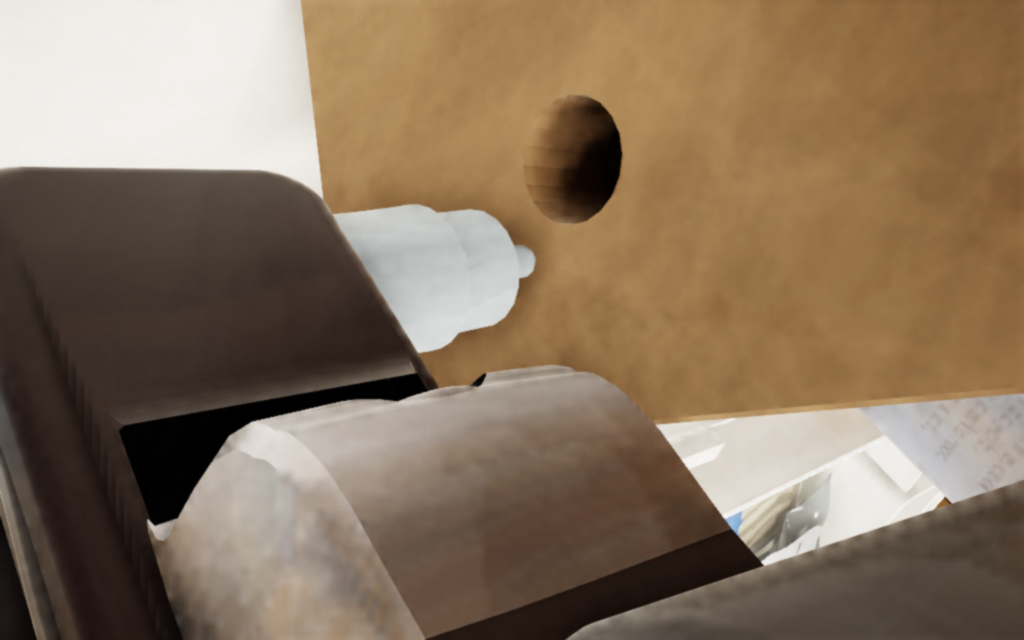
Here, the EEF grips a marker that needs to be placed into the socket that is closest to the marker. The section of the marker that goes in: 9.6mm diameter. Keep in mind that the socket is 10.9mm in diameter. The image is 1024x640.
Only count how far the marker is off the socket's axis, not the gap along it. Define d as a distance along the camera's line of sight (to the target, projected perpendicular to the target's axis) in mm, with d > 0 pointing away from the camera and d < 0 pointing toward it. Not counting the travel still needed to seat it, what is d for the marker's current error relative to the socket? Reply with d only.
2.0

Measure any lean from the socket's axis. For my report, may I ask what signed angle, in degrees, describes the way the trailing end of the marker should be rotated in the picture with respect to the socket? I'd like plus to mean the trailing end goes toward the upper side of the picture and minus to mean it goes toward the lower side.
+6°

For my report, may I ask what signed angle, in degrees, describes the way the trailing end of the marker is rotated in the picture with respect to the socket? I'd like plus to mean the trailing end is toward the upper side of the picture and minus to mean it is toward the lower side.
-6°

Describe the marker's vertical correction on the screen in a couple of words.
Move it up

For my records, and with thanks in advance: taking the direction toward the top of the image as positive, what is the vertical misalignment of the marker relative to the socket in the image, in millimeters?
-8.7 mm
